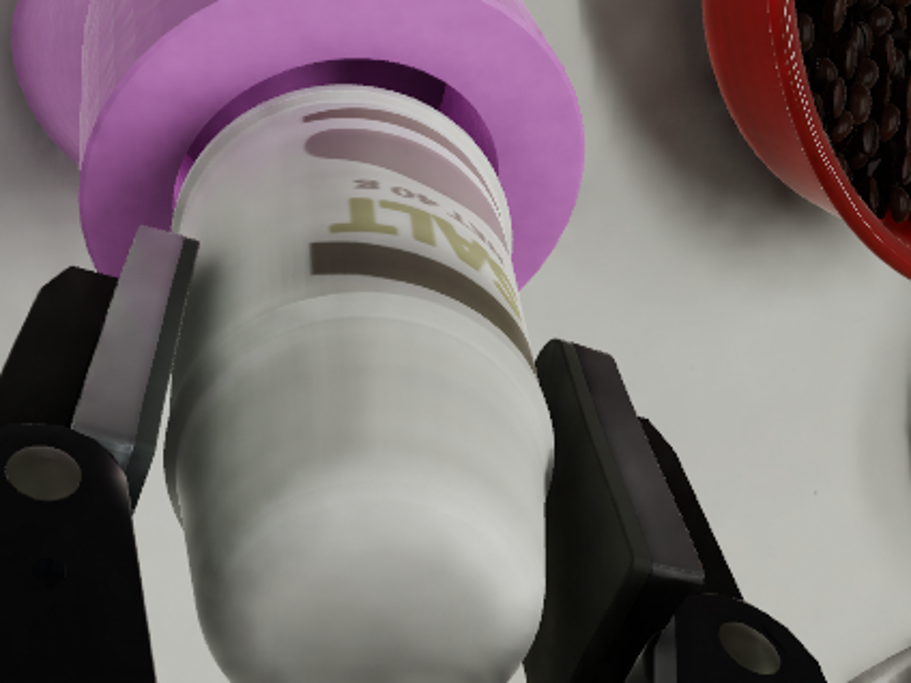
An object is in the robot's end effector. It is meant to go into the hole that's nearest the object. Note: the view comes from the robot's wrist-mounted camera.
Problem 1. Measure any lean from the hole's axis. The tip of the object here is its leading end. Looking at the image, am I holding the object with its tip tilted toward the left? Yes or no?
No
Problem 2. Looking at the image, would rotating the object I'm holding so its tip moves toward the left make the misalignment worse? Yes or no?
No
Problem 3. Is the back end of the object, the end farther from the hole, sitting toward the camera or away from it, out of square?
Toward the camera
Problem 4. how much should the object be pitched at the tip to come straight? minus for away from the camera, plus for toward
+16°
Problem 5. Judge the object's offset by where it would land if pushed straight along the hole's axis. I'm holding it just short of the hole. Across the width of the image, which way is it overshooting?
To the left.
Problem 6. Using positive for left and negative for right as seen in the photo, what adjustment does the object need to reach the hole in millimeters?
-1.2 mm
